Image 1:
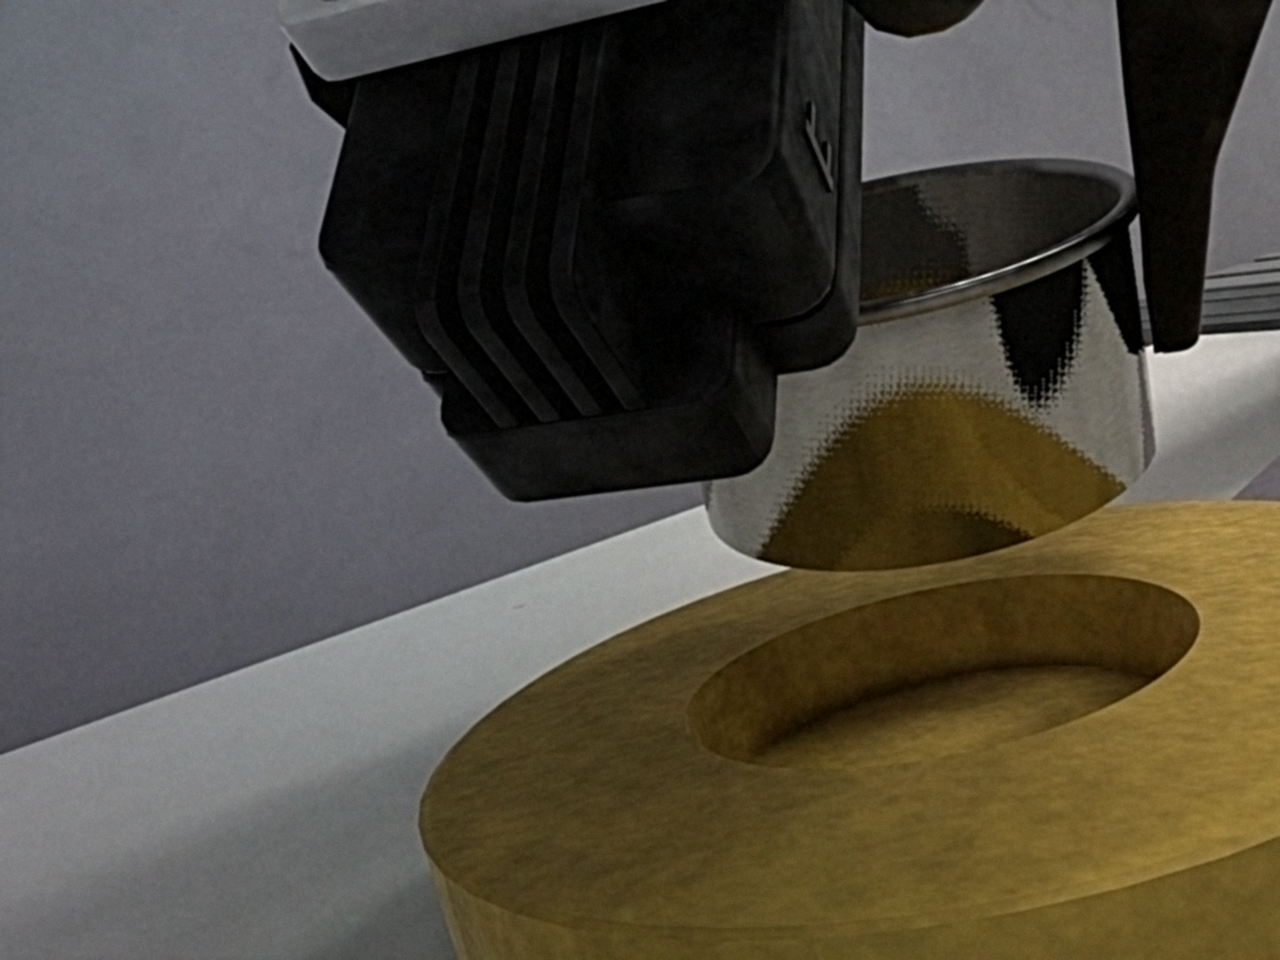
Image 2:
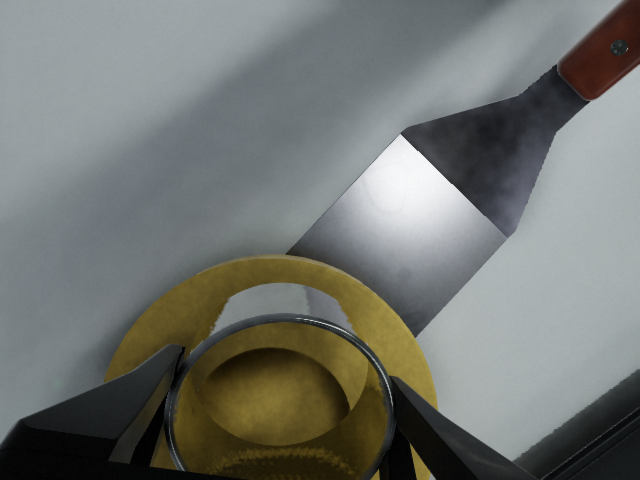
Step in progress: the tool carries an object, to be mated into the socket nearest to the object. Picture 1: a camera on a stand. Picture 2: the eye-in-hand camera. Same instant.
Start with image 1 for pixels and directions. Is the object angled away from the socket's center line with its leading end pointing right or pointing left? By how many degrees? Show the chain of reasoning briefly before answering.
Leading end at (924, 465)
30 mm back along its center line: (885, 271)
If it were straight, that would be at (877, 266)
The difference has a component of 6.3 px right
At about 7.18 px/mm, that's 6.3 / 7.18 = 0.9 mm
Its back end leans asin(0.9 / 30) = 2° that way, so its leading end points left
Answer: 2° left

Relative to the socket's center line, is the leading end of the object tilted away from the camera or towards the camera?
away

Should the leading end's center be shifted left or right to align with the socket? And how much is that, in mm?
5.0 mm left

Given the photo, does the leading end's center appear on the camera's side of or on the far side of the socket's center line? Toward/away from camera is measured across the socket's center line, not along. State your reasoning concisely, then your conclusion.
Image 1: leading end at (924, 465), socket at (932, 659)
Image 2: leading end at (280, 367), socket at (270, 429)
Let g be the gap along the axis, d the offset away from image 1's camera, and s the offset to the right in image 1
s ≈ 5.0 mm
In image 1 it looks 27.8 mm out along the axis: 0.95 g + 0.32 d = 27.8
In image 2 it looks -21.2 mm out along the axis: 0.37 g - 0.92 d - 0.1 s = -21.2
Solving: g = 19.1 mm, d = 30.2 mm
Answer: far side

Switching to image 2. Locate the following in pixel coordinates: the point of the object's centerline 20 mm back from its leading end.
(281, 396)

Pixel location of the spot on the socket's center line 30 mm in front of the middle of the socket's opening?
(267, 463)

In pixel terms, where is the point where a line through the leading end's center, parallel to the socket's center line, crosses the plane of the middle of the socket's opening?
(281, 354)

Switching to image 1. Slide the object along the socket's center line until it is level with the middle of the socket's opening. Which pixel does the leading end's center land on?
(952, 589)
